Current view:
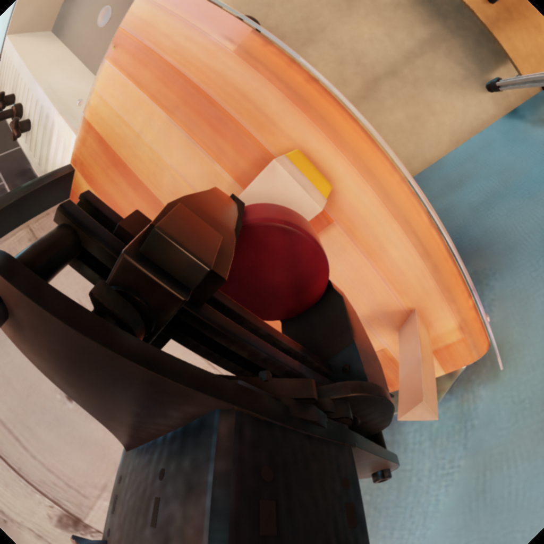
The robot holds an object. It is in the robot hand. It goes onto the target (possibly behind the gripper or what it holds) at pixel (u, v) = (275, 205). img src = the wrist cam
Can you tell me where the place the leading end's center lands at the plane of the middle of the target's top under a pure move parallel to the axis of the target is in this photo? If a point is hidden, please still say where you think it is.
(284, 229)
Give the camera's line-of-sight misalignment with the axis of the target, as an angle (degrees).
27.1
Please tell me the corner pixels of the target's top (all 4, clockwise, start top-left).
(273, 158), (323, 210), (276, 248), (232, 202)
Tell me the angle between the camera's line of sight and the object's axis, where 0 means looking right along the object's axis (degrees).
32.0
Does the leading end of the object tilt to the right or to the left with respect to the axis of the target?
Left
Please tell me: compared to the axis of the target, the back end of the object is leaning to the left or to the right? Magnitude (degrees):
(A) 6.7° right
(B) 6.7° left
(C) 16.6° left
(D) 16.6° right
D
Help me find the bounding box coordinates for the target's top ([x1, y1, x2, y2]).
[232, 158, 323, 248]
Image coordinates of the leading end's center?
(265, 253)
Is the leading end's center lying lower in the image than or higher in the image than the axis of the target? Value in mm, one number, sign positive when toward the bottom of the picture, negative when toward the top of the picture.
10.3
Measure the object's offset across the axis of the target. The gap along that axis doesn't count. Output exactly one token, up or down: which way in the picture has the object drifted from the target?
down
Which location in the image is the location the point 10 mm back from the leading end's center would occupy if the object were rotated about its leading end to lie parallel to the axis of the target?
(255, 267)
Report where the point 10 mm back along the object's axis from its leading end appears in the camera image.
(263, 269)
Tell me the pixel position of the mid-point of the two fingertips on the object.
(263, 261)
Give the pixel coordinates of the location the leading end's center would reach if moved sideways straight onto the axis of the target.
(254, 226)
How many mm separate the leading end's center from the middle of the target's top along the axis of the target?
22.6 mm
